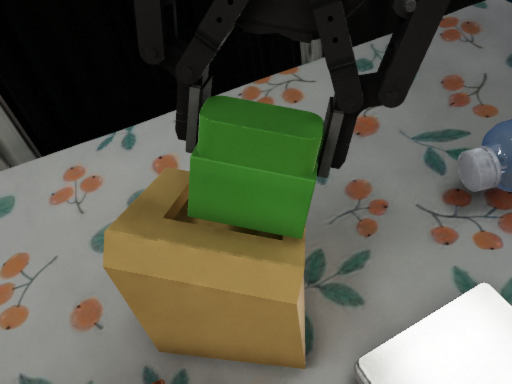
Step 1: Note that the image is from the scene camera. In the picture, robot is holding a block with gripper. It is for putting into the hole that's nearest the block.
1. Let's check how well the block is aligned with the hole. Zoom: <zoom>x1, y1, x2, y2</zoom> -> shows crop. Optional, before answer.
<zoom>120, 10, 400, 290</zoom>
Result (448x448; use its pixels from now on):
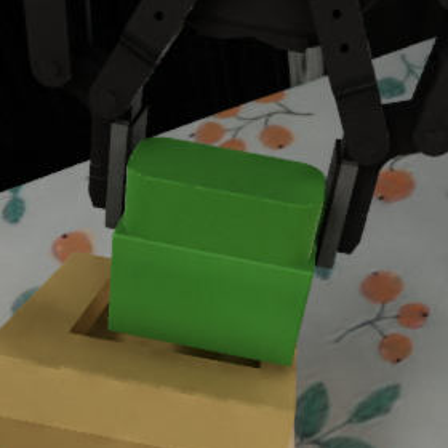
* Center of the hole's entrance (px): (179,314)
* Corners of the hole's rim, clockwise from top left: (114,270), (269,299), (260,369), (68,332)
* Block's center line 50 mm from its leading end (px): (232,172)
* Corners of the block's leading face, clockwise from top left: (150,232), (303,262), (290,367), (107,330)
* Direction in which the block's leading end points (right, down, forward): [-0.12, 0.79, 0.60]
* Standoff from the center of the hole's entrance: 12.6 mm
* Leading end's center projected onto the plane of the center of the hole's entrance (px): (208,324)

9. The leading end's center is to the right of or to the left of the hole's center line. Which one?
Right

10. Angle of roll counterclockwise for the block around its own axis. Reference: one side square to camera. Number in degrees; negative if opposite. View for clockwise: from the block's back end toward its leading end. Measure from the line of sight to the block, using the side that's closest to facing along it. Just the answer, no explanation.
-4

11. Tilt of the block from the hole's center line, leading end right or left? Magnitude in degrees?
Right, 1°

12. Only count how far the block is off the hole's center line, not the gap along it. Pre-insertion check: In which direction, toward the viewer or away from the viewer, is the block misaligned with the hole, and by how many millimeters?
Toward the viewer, 5.8 mm

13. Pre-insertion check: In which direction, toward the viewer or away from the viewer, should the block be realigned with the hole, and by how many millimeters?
Away from the viewer, 5.8 mm

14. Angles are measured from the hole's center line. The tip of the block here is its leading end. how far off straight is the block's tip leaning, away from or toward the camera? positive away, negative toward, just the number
+16°
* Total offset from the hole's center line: 12.8 mm
